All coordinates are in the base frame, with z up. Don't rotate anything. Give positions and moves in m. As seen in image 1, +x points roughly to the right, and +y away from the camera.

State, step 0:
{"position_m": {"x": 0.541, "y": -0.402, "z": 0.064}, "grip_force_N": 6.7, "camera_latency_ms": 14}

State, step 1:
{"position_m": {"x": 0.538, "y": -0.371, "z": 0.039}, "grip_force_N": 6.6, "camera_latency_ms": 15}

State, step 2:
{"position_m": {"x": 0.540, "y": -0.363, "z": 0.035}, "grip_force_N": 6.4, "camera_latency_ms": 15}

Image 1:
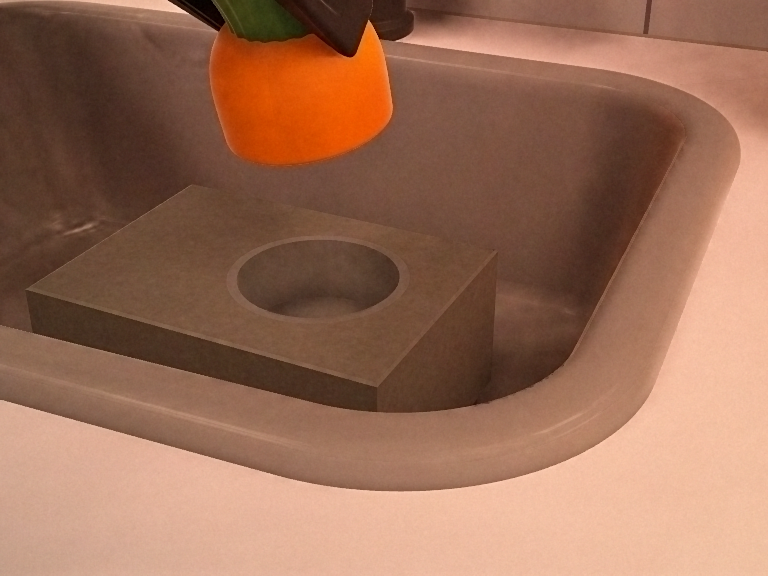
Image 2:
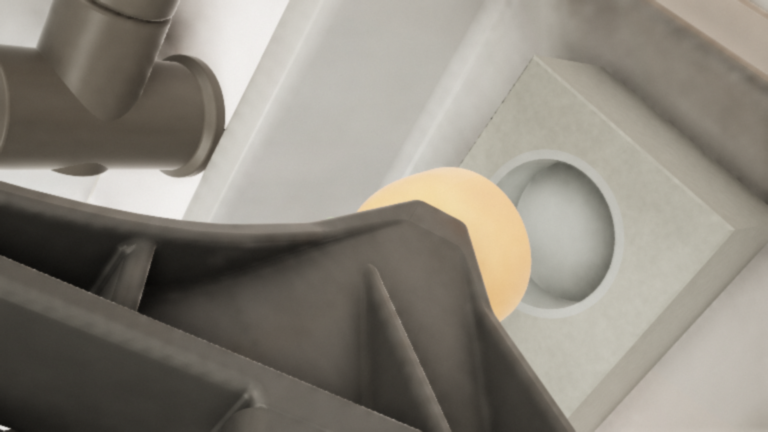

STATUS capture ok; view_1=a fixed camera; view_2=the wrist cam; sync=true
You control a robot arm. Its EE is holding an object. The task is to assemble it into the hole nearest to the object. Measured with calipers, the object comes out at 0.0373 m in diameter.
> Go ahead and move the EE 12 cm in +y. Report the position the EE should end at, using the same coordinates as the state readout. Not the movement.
{"x": 0.540, "y": -0.243, "z": 0.035}
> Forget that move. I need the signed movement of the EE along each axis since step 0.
{"x": -0.001, "y": 0.039, "z": -0.029}
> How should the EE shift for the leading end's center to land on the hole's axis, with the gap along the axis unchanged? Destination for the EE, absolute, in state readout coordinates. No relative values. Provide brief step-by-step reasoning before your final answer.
Now at {"x": 0.540, "y": -0.363, "z": 0.035}
Move by {"x": 0.001, "y": 0.000, "z": 0.000}
x: 0.540 + 0.001 = 0.541
y: -0.363 + 0.000 = -0.363
z: 0.035 + 0.000 = 0.035
So: {"x": 0.541, "y": -0.363, "z": 0.035}
